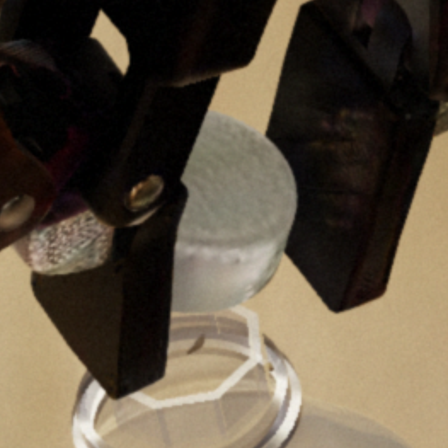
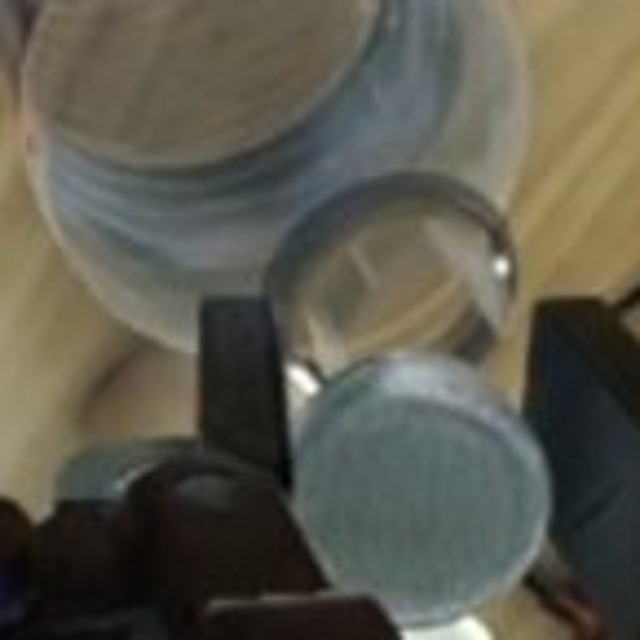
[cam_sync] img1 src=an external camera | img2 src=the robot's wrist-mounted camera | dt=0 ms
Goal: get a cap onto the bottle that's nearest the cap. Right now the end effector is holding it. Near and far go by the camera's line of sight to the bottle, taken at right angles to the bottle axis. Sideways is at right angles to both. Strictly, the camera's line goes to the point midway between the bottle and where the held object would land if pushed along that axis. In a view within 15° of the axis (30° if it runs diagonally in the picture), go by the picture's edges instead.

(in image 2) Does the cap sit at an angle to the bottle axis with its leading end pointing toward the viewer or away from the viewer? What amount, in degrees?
Away, 17.9°

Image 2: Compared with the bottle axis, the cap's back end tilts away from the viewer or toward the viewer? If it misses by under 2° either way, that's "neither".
Toward

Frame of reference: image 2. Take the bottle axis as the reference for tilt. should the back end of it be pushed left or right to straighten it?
right

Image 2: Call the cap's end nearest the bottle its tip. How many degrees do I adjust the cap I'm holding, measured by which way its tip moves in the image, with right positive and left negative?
-2.3°

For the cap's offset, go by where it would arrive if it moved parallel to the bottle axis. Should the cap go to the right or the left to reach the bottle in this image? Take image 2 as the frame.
The right

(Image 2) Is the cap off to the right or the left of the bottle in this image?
The left

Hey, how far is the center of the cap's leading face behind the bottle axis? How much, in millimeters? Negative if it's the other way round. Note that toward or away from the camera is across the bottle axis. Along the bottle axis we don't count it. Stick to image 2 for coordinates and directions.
2.1

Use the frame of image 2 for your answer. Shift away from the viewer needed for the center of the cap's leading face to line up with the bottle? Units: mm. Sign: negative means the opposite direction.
-2.1

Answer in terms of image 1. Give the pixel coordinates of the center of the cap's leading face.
[180, 234]

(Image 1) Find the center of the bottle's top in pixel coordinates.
[181, 348]

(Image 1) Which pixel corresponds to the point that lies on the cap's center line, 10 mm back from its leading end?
[189, 181]

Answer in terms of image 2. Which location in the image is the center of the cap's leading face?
[403, 471]

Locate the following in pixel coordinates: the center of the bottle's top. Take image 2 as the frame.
[425, 345]

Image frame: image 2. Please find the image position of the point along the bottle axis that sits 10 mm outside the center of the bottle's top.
[461, 405]

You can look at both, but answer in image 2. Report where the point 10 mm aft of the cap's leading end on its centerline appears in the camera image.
[423, 519]

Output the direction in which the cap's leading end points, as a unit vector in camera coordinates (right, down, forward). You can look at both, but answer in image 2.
[-0.05, -0.34, 0.94]

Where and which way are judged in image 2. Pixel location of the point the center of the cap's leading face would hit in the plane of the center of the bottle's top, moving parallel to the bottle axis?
[363, 397]

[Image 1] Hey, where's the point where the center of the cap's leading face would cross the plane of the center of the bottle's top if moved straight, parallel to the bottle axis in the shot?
[196, 301]

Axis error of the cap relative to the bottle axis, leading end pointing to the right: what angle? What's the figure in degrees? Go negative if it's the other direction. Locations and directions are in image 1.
-15.6

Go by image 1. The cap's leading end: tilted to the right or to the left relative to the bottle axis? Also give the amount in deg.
Left, 15.6°
